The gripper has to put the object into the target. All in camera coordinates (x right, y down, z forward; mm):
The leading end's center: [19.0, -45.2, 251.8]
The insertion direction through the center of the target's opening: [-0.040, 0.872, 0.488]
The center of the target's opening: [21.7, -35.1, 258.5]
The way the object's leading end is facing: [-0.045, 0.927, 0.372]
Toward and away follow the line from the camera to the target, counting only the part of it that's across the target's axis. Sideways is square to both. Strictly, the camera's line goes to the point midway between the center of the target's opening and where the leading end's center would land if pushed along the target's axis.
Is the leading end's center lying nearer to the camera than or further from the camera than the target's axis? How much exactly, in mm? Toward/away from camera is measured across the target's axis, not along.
Nearer, 1.3 mm
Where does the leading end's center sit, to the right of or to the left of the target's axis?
Left
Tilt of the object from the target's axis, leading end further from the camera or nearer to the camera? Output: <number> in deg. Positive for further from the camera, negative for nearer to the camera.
-7
